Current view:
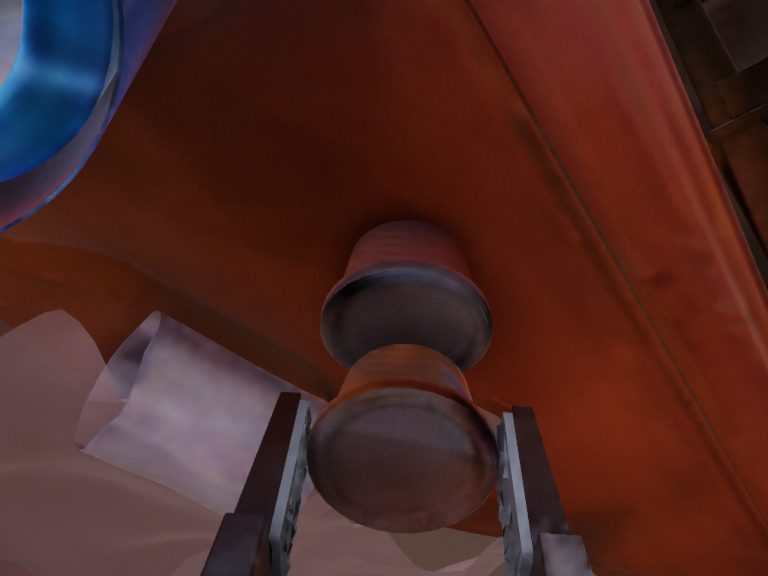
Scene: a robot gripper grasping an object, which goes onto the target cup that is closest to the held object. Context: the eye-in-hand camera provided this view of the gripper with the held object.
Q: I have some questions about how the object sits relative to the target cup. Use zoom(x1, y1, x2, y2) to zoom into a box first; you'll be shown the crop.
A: zoom(190, 160, 550, 520)
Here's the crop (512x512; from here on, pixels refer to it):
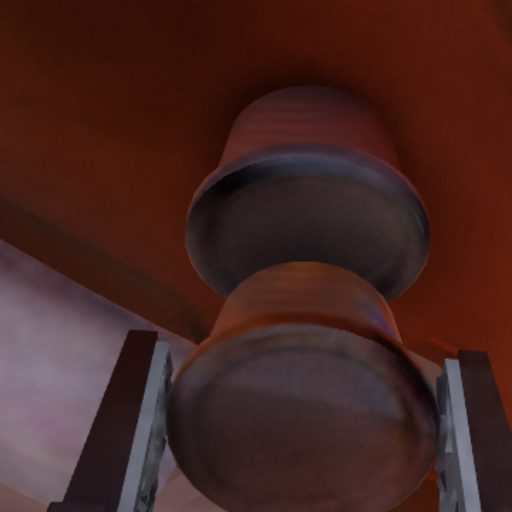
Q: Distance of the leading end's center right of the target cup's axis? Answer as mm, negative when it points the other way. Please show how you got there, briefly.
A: Leading end at [306, 331], target cup at [306, 250]
Gap along the axis ≈ 8.1 mm
Pushed straight on, it lands at [307, 294]
Its miss has a component of 2.3 px right
Scale that way ≈ 5.85 px/mm
Offset = 2.3 / 5.85 = 0.4 mm
Answer: 0.4
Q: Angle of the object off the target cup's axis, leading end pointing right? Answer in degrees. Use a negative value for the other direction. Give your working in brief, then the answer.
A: Leading end at [306, 331]
20 mm back along its center line: [303, 412]
If it were straight, that would be at [303, 433]
The difference has a component of 1.1 px left
At about 6.46 px/mm, that's 1.1 / 6.46 = 0.2 mm
Its tail end leans asin(0.2 / 20) = 1° that way, so its leading end points right
Answer: 1
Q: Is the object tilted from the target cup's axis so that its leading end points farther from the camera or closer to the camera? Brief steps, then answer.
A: If it were straight, the object would be seen about 52° from end-on
It's seen about 38° from end-on
Its tail end leans 52 - 38 = 14° closer to the camera, so its leading end points farther from the camera
Answer: Farther
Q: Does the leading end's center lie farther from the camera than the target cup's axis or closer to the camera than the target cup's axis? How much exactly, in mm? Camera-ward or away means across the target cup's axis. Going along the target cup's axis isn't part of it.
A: 11.6 mm farther
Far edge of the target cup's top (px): [304, 326]
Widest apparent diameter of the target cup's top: 246 px
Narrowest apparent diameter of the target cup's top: 164 px
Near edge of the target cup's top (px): [309, 160]
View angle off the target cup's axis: 48 deg
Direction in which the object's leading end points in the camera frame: [0.05, -0.50, 0.86]
